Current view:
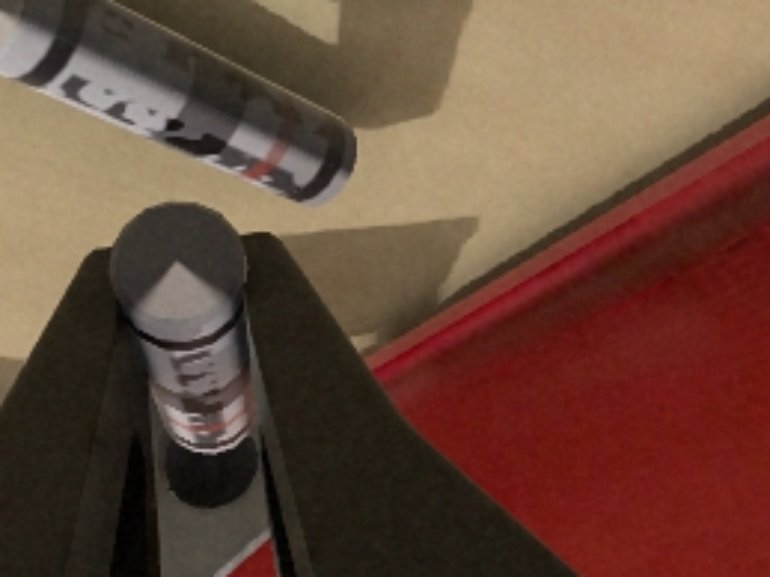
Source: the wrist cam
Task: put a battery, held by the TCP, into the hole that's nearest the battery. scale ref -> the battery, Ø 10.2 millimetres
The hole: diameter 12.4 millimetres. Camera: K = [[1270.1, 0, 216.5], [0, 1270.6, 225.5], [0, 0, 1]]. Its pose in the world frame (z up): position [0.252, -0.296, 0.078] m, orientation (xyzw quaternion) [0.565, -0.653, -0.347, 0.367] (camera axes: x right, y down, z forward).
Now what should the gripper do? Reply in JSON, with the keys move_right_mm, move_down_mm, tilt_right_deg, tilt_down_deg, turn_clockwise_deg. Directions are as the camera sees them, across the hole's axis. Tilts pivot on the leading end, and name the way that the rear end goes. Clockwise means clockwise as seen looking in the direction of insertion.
{"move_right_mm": -1.4, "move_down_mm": 2.9, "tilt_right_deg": 0, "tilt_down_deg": 7, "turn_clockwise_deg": 0}
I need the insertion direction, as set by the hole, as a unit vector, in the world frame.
[-0.97, 0.02, -0.23]
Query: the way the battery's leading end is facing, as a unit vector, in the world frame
[-0.99, 0.03, -0.12]
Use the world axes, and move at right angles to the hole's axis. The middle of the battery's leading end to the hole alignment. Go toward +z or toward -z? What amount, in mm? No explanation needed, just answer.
+z, 2.7 mm
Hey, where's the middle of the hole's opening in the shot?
(207, 456)
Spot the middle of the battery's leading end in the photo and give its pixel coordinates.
(210, 408)
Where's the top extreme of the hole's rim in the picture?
(207, 404)
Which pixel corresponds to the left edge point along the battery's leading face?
(162, 408)
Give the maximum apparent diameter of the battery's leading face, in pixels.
96 px
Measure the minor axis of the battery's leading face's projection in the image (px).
92 px
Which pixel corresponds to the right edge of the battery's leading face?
(258, 408)
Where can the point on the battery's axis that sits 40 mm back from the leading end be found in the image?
(180, 279)
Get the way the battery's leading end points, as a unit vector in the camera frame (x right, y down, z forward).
[0.05, 0.38, 0.92]
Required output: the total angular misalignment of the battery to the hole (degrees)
7 degrees
